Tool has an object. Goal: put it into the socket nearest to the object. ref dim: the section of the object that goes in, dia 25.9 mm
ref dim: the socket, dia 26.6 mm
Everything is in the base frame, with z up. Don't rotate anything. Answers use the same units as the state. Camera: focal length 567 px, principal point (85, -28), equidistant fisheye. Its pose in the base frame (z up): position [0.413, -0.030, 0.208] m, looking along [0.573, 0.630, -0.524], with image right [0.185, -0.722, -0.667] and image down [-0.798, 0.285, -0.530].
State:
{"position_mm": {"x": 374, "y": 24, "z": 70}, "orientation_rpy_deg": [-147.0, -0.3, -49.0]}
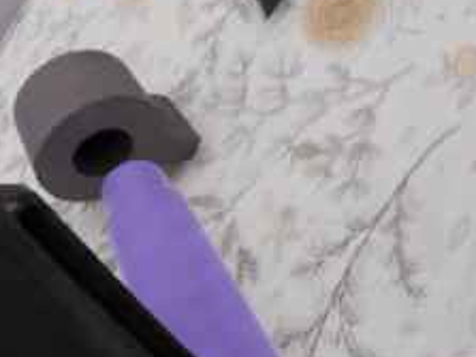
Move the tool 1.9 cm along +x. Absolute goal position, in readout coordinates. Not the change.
{"x": 393, "y": 24, "z": 70}
